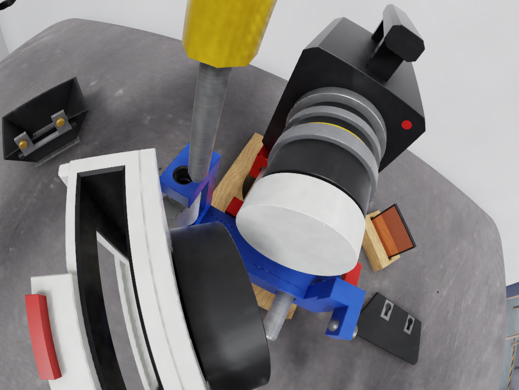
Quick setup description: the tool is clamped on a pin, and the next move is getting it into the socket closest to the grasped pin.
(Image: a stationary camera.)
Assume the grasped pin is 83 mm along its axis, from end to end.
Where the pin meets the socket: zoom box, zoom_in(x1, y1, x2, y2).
zoom_in(130, 100, 260, 230)
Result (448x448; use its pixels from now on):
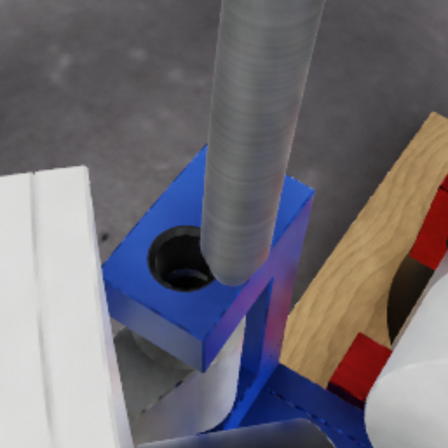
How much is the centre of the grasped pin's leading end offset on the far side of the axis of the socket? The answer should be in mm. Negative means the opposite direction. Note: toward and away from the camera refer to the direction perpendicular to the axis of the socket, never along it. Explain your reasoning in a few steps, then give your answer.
Bottom at (231, 270), socket at (185, 258)
Gap along the axis ≈ 11.6 mm
Pushed straight in, it lands at (227, 322)
Its miss has a component of 62.1 px towards the camera
Scale that way ≈ 7.42 px/mm
Offset = 62.1 / 7.42 = 8.4 mm
Answer: -8.4
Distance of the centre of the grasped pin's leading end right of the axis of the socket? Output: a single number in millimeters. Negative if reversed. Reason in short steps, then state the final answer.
Bottom at (231, 270), socket at (185, 258)
Gap along the axis ≈ 11.6 mm
Pushed straight in, it lands at (227, 322)
Its miss has a component of 44.4 px right
Scale that way ≈ 8.39 px/mm
Offset = 44.4 / 8.39 = 5.3 mm
Answer: 5.3
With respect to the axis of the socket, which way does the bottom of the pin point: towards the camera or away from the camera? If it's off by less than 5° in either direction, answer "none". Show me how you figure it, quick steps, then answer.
If it were straight, the pin would be seen about 31° from end-on
It's seen about 30° from end-on
Its back end leans 31 - 30 = 1° towards the camera, so its bottom points away from the camera
Answer: none
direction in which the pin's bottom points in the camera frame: [-0.28, 0.44, 0.85]
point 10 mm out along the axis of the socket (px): (186, 210)
